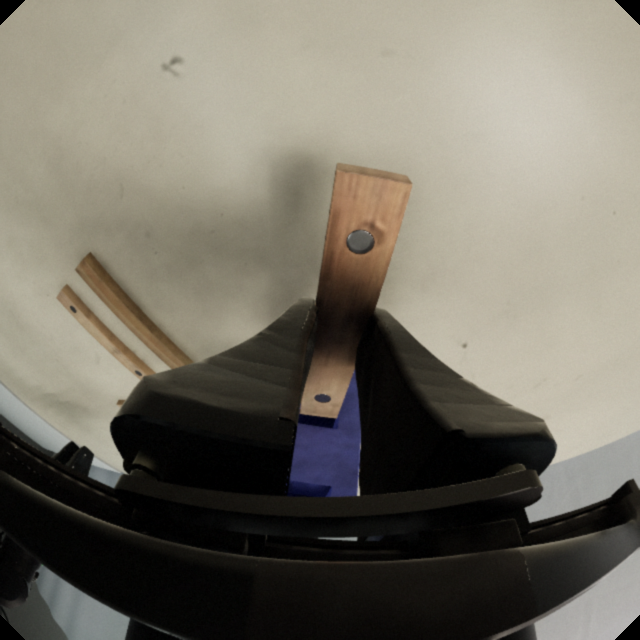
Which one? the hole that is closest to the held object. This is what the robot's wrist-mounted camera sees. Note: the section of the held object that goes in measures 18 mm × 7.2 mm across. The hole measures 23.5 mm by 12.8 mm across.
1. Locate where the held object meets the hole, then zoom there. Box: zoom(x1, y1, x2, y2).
zoom(260, 300, 420, 460)
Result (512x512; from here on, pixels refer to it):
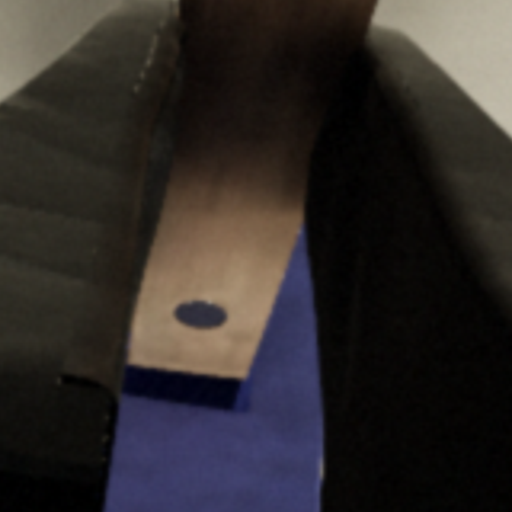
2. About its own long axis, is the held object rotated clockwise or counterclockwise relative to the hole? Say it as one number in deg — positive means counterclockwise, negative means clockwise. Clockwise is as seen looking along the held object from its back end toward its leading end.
2
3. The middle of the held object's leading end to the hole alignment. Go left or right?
Left
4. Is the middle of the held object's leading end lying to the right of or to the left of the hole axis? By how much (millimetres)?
1.6 mm right
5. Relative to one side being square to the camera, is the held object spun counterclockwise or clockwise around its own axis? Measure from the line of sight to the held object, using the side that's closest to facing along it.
Counterclockwise
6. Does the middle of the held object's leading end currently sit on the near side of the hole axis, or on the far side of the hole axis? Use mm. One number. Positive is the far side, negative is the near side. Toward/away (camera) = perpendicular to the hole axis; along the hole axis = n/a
2.0
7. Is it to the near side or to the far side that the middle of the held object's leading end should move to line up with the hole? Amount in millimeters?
2.0 mm to the near side
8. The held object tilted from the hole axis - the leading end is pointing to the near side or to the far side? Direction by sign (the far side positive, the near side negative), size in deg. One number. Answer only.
0
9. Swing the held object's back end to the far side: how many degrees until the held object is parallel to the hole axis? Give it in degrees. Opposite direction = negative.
0
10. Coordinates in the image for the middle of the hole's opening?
[174, 364]
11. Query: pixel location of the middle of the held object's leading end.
[188, 351]
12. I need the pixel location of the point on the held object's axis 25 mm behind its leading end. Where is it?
[210, 259]
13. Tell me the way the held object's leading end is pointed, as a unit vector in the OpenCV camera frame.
[-0.12, 0.71, 0.69]
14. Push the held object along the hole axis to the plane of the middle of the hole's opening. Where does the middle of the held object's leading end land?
[187, 355]
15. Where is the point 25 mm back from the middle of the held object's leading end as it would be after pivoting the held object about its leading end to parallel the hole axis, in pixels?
[209, 258]
